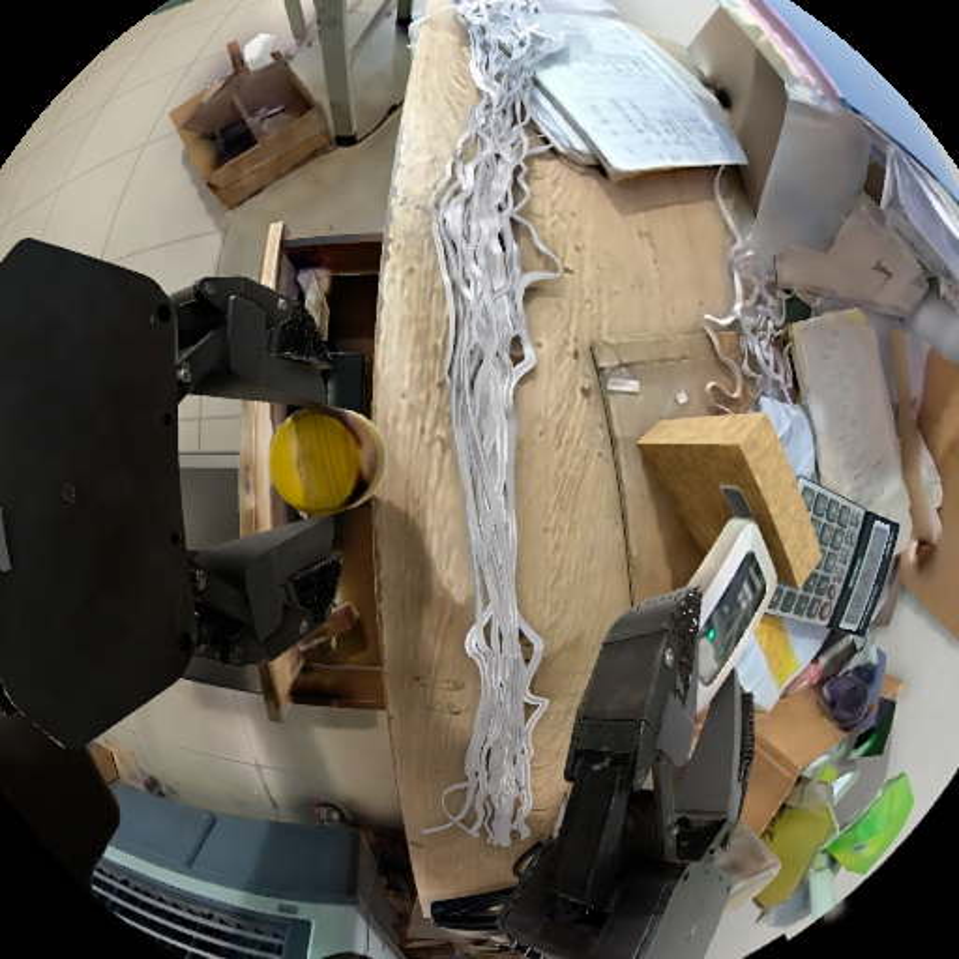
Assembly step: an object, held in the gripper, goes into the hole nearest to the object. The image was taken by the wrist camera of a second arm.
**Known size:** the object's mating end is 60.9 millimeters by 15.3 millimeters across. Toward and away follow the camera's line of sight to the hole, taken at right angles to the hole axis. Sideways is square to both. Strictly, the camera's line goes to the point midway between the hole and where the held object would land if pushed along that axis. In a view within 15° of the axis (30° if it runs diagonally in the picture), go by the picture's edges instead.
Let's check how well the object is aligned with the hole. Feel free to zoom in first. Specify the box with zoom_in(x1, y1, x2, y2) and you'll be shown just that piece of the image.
zoom_in(580, 470, 850, 740)
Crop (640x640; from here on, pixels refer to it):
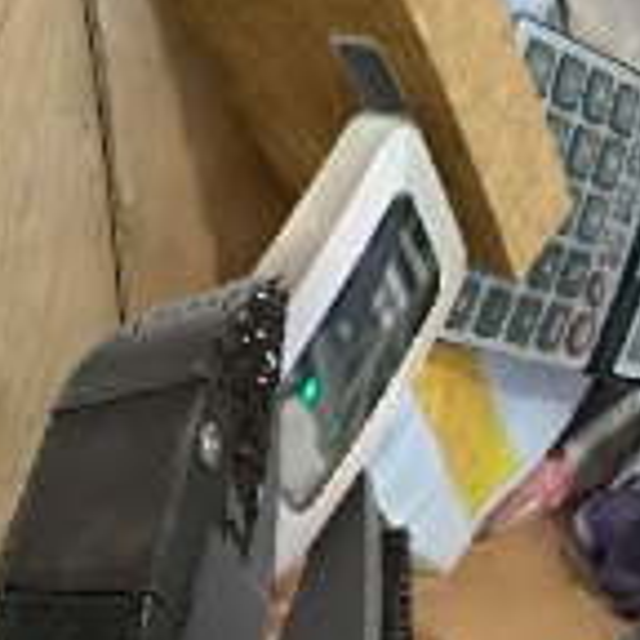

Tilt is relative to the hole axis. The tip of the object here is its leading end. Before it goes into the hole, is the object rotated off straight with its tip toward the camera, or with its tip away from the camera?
It's rotated with its tip away from the camera.

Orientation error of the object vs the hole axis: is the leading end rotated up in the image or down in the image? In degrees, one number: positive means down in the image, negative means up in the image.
-10

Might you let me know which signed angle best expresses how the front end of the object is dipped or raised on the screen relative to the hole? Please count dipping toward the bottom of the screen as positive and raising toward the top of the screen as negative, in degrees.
-10°

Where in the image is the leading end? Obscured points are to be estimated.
x=422, y=185

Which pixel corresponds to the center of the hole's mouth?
x=401, y=140

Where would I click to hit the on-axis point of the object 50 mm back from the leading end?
x=328, y=349

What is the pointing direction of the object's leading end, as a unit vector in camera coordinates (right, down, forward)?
[0.70, -0.66, 0.27]

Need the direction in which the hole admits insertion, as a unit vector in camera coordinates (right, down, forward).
[0.77, -0.64, 0.05]

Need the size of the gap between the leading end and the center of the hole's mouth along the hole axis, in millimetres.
3.9 mm

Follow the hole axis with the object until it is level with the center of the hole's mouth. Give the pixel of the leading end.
x=431, y=173

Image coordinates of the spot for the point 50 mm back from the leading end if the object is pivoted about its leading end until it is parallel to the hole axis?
x=293, y=333
